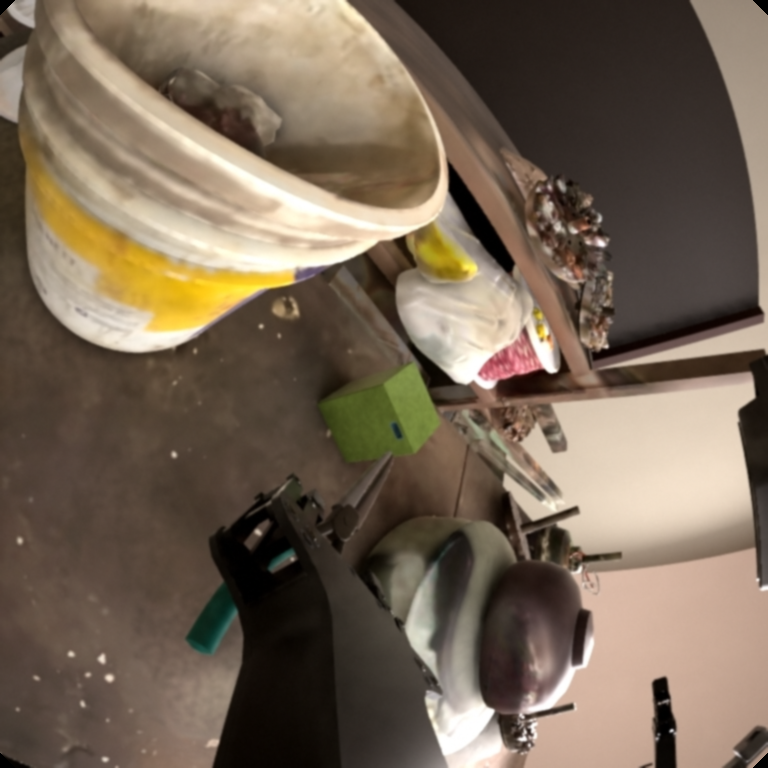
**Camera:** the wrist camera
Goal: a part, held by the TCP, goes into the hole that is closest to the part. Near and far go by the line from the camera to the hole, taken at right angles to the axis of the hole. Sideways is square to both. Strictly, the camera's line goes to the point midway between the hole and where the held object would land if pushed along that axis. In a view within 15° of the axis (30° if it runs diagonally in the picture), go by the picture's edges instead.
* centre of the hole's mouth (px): (396, 430)
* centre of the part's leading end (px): (391, 454)
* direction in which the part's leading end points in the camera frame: [0.32, -0.27, 0.91]
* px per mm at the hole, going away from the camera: 0.9
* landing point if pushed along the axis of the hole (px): (408, 436)

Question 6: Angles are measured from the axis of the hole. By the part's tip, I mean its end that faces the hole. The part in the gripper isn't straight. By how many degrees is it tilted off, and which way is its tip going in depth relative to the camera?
14.0°, tip away from the camera

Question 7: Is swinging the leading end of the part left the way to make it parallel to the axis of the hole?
no

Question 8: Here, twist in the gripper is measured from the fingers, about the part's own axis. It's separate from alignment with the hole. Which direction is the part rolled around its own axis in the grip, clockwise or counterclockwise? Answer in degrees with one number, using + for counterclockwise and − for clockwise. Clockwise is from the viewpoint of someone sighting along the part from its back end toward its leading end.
-0.7

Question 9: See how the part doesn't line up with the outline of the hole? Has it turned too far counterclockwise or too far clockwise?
counterclockwise

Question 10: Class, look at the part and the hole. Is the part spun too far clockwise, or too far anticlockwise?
anticlockwise

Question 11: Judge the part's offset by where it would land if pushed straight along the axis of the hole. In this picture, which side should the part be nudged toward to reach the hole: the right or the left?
It should be nudged toward the left.

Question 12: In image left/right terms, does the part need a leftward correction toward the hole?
Yes
